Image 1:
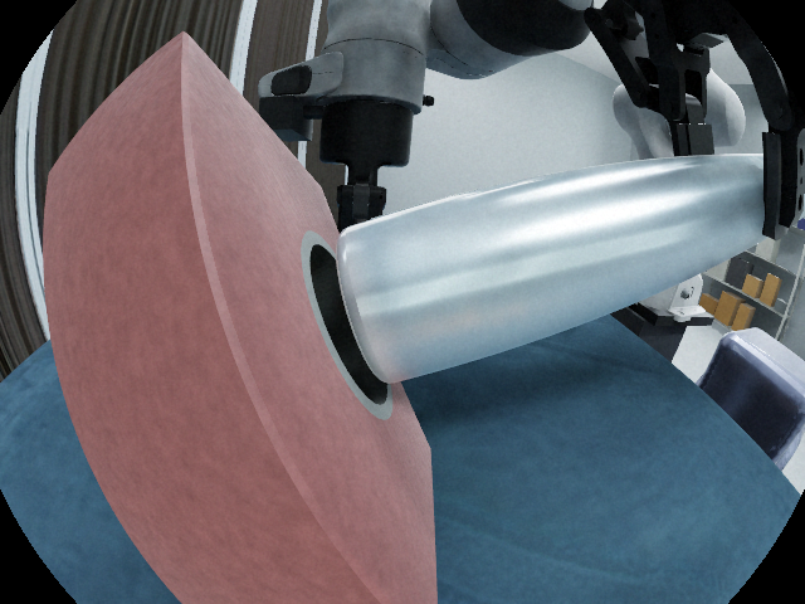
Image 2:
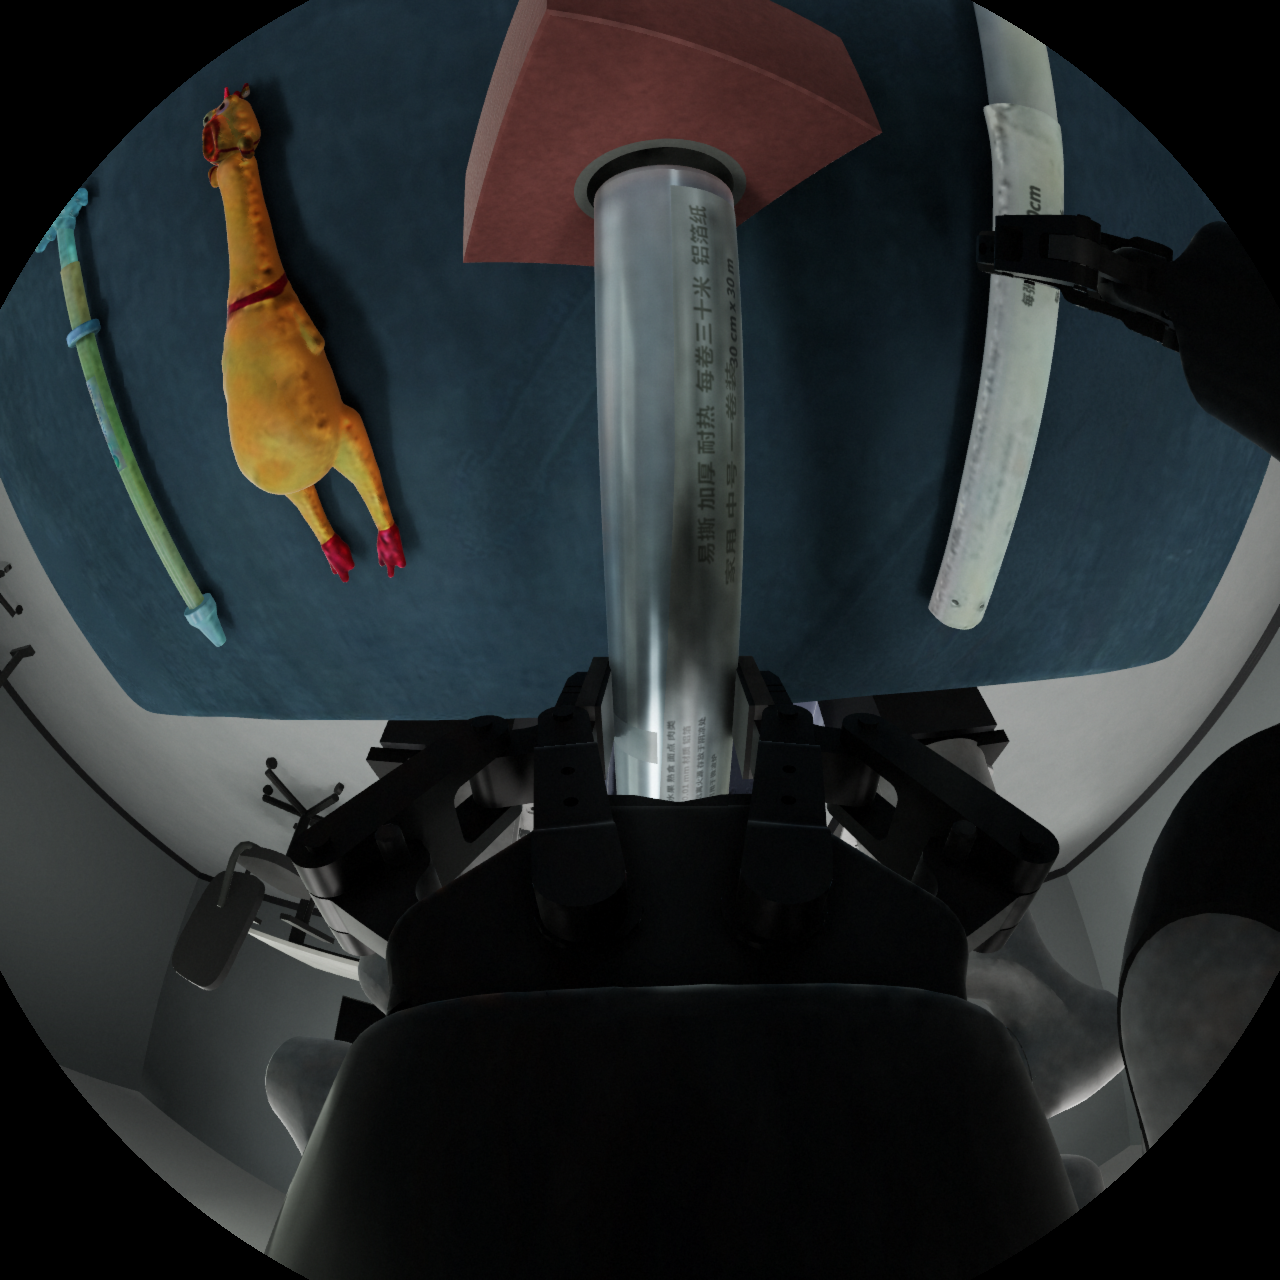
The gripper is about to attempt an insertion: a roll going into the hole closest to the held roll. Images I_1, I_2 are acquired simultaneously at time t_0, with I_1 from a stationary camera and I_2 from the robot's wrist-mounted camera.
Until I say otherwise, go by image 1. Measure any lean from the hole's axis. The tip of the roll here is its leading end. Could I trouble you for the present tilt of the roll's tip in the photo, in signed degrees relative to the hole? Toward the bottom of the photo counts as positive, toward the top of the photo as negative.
-7°

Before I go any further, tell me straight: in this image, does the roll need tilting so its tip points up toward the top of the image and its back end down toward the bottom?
No

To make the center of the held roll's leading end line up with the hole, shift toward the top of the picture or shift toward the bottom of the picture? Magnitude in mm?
3 mm down

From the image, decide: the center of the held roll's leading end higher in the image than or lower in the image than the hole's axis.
higher

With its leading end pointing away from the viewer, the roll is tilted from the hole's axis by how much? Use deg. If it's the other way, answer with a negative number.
1

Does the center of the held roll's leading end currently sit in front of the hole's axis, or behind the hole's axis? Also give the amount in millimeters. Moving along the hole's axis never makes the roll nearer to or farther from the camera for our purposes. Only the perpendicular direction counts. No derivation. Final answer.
1 mm in front

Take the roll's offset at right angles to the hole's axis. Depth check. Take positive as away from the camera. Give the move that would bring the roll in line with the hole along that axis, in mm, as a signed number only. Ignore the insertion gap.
+1

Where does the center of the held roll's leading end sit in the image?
(362, 307)

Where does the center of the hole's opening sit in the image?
(352, 323)

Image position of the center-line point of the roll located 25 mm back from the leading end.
(462, 278)

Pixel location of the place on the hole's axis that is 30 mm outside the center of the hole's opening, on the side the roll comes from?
(466, 274)

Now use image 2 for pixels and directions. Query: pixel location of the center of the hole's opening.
(660, 190)

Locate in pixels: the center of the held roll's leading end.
(663, 194)

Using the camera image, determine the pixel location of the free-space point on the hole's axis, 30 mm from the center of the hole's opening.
(670, 271)

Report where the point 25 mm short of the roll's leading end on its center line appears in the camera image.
(666, 268)

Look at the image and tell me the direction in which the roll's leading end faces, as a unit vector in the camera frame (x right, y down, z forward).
[-0.02, -0.94, -0.35]

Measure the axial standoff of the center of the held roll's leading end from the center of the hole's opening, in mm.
4

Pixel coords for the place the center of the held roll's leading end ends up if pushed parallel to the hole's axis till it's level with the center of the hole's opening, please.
(662, 185)

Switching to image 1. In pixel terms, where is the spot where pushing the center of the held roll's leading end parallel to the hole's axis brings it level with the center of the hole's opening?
(347, 313)
